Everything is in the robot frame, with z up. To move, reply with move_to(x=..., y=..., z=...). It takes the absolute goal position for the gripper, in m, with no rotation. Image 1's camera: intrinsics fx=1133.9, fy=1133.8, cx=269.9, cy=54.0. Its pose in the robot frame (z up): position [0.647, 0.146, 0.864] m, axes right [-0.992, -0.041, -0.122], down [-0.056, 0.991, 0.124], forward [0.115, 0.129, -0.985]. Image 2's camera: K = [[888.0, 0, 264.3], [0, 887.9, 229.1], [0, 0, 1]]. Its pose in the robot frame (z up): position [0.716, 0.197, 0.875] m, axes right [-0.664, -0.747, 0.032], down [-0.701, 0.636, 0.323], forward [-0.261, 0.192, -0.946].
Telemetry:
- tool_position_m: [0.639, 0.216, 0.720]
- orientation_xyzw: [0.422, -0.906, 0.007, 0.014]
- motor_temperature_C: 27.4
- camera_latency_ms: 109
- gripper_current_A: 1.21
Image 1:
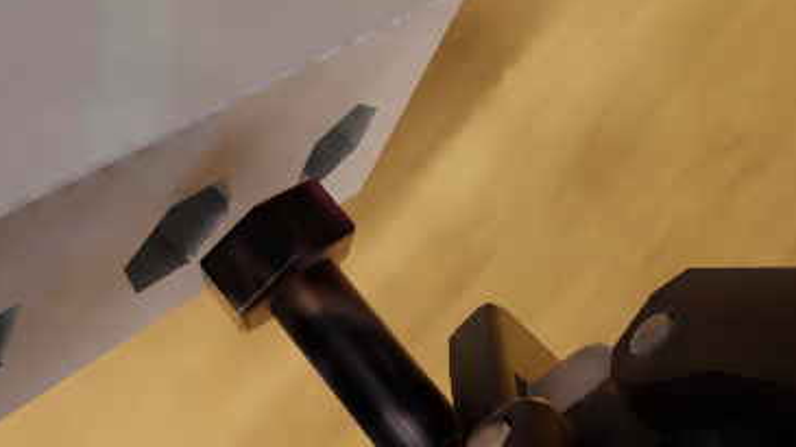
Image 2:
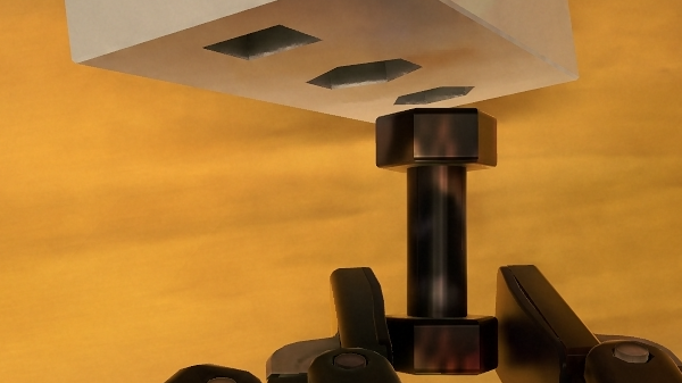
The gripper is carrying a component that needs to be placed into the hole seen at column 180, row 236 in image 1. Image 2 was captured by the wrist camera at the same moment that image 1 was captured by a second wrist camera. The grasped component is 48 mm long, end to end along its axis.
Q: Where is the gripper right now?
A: [0.639, 0.216, 0.720]
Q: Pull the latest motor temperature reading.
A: 27.4 C
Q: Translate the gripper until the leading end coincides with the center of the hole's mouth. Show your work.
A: Now at [0.639, 0.216, 0.720]
Move by [0.012, 0.006, -0.011]
x: 0.639 + 0.012 = 0.651
y: 0.216 + 0.006 = 0.222
z: 0.720 - 0.011 = 0.709
=> move_to(x=0.651, y=0.222, z=0.709)
